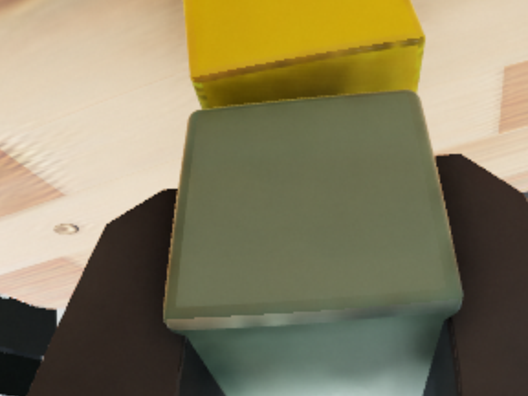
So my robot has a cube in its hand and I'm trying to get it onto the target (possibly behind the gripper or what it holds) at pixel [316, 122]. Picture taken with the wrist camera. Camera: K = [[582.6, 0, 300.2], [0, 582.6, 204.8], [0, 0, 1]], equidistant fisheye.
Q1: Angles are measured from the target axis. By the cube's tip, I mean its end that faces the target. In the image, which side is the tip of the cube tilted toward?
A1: Right
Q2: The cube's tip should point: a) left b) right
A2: a
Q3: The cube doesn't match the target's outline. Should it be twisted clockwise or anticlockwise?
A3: clockwise
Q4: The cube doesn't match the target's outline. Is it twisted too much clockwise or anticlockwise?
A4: anticlockwise
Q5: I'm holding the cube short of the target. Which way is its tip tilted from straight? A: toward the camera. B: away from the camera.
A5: B
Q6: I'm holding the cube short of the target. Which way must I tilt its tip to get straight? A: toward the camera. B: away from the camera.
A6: A
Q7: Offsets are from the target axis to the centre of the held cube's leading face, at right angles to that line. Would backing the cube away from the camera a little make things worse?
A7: Yes
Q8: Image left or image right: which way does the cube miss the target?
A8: Image left
